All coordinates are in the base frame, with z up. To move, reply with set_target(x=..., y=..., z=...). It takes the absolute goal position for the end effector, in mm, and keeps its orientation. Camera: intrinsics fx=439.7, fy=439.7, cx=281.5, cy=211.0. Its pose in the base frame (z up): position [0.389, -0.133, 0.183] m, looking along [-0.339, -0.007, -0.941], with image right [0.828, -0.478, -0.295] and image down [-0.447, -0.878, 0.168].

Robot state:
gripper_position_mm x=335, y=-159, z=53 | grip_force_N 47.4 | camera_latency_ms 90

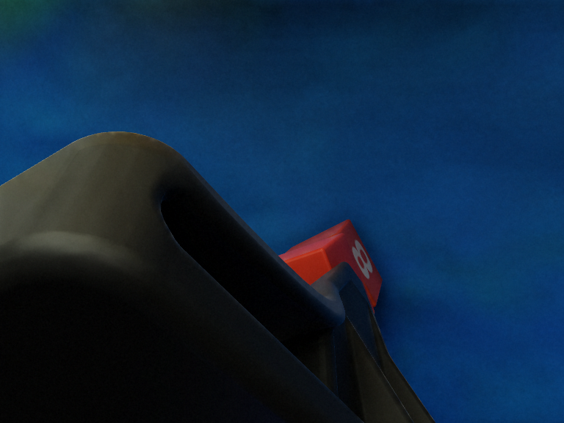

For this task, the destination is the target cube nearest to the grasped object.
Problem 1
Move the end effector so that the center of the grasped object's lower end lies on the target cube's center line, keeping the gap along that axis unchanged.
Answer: set_target(x=333, y=-161, z=53)
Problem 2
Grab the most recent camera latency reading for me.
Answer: 90 ms
